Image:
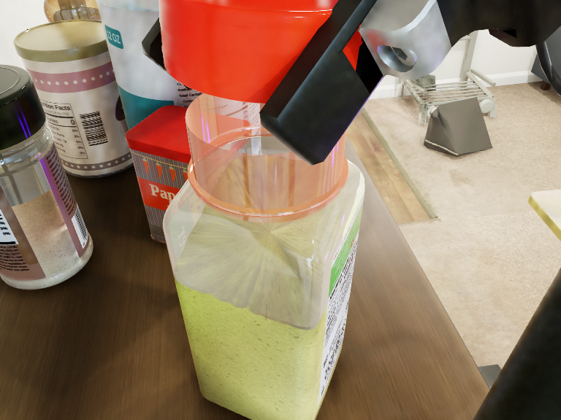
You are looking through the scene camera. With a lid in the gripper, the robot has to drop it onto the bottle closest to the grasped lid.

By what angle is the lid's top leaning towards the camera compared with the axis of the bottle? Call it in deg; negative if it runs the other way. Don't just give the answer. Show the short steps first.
Bottom at [265, 62]
10 mm back along its center line: [267, 24]
If it were straight, that would be at [264, 24]
The difference has a component of 0.3 px further from the camera
At about 1.19 px/mm, that's 0.3 / 1.19 = 0.3 mm
Its top leans asin(0.3 / 10) = 2° that way, so its bottom points nearer to the camera
So: -2
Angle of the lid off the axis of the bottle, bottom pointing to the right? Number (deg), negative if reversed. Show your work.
Bottom at [265, 62]
10 mm back along its center line: [267, 24]
If it were straight, that would be at [264, 24]
The difference has a component of 2.4 px to the right
At about 3.78 px/mm, that's 2.4 / 3.78 = 0.6 mm
Its top leans asin(0.6 / 10) = 3° that way, so its bottom points to the left
So: -3
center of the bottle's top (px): [268, 162]
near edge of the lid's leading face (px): [267, 104]
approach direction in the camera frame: [0.00, 0.77, 0.64]
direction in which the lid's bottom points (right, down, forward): [-0.06, 0.79, 0.61]
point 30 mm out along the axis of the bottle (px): [266, 73]
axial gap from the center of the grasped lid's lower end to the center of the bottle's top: 33.3 mm
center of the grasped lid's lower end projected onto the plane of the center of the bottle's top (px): [268, 162]
